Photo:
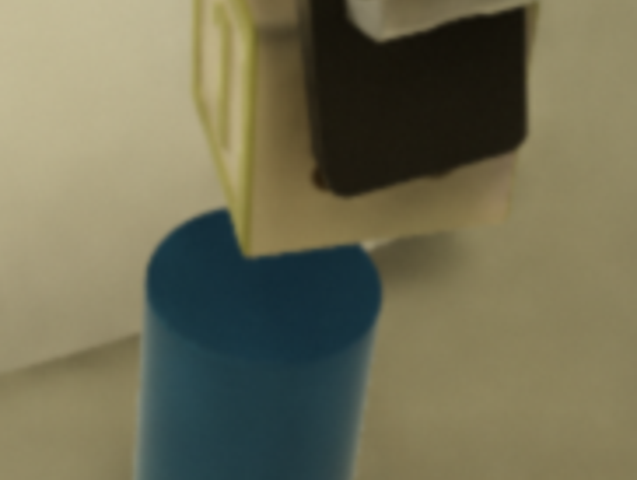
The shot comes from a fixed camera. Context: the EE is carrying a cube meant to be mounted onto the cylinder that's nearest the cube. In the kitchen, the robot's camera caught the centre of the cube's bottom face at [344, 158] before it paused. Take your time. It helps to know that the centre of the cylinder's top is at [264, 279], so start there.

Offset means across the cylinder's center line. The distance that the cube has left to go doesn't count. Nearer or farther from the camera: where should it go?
farther
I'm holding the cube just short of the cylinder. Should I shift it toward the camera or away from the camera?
I should shift it away from the camera.
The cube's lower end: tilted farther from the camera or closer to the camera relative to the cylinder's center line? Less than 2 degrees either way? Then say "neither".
neither
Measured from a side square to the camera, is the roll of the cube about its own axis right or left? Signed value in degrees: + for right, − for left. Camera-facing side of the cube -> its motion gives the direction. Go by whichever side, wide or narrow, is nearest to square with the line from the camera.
20
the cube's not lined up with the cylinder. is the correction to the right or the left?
to the left
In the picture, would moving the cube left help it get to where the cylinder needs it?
Yes
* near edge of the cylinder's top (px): [253, 364]
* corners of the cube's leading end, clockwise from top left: [184, 94], [432, 66], [515, 225], [244, 262]
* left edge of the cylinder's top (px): [145, 265]
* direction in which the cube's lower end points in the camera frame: [-0.08, 0.80, 0.60]
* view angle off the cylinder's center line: 48 degrees
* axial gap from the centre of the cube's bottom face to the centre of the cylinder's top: 22 mm
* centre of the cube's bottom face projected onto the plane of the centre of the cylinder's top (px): [326, 299]
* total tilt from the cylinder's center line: 1 degree
